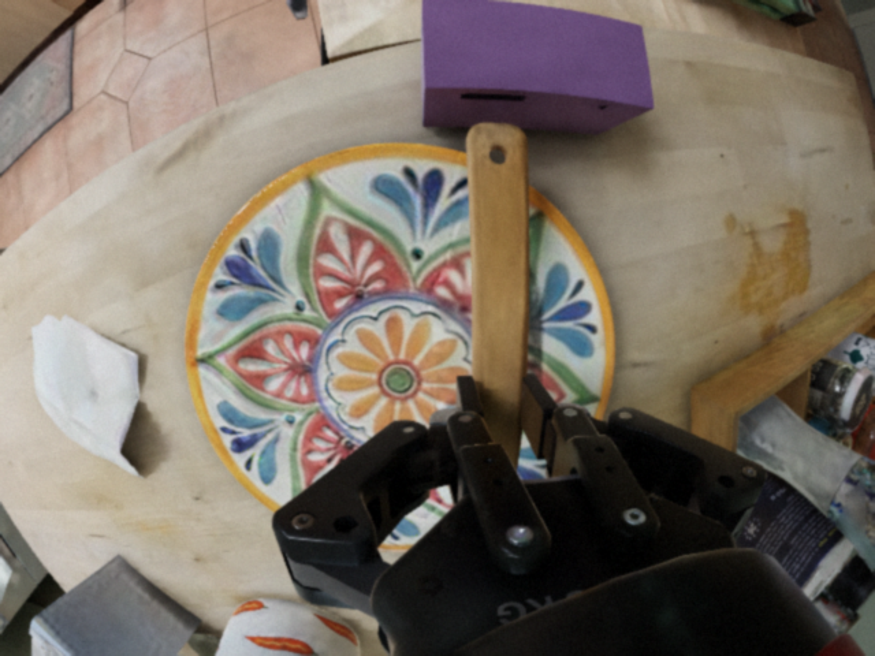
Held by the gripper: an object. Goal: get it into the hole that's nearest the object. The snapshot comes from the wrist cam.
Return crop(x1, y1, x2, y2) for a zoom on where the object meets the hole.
crop(310, 60, 620, 370)
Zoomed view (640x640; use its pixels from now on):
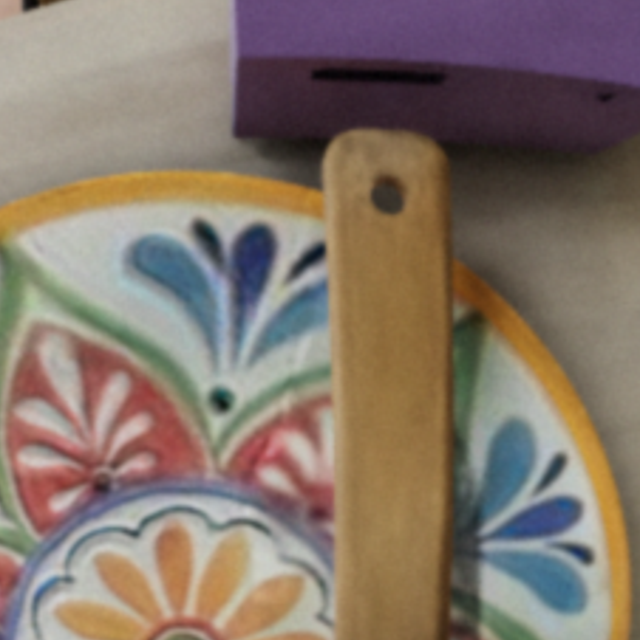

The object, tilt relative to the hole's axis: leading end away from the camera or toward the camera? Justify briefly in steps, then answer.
If it were straight, the object would be seen about 74° from end-on
It's seen about 66° from end-on
Its rear end leans 74 - 66 = 8° toward the camera, so its leading end points away from the camera
=> away

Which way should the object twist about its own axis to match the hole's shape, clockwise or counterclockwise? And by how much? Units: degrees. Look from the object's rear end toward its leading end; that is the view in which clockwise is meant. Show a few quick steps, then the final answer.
Across its leading end, its midline runs from [337, 132] to [430, 137]
Matched to the hole, that would run from [338, 132] to [429, 138]
So it's rolled about 2° counterclockwise
=> clockwise, 2°
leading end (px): [384, 134]
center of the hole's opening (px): [379, 76]
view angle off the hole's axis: 70°
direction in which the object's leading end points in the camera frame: [0.00, -0.99, -0.10]
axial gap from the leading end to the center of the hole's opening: 13.0 mm
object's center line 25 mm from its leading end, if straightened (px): [389, 246]
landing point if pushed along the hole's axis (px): [381, 79]
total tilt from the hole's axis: 8°
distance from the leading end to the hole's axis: 2.7 mm
